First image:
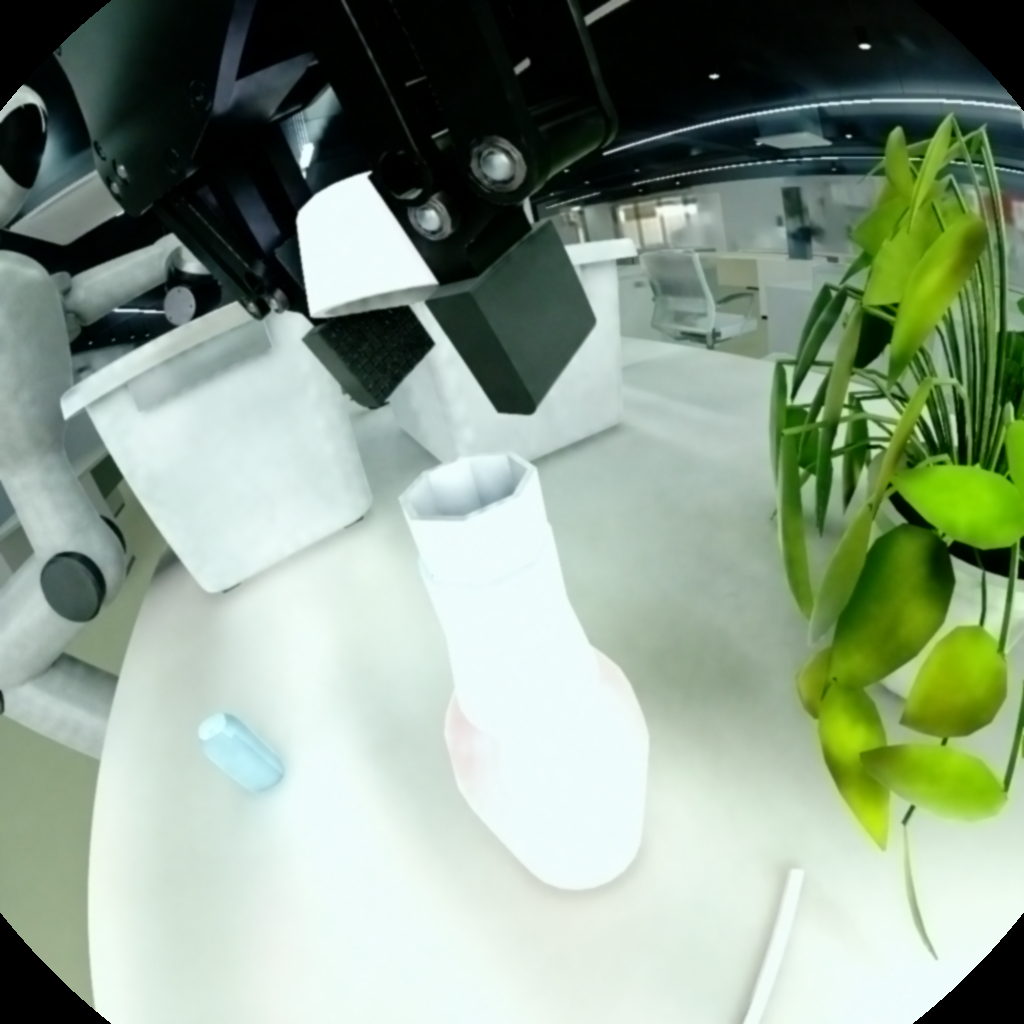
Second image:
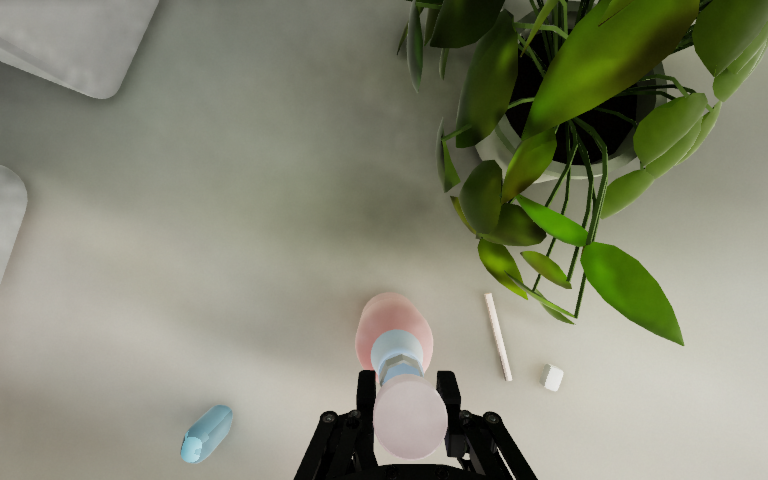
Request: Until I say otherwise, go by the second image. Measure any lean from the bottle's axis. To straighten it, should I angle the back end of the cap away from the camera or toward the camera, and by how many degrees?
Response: Away from the camera, 8.9 degrees
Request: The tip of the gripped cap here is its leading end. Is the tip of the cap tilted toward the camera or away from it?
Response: away
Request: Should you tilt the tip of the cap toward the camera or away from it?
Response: toward
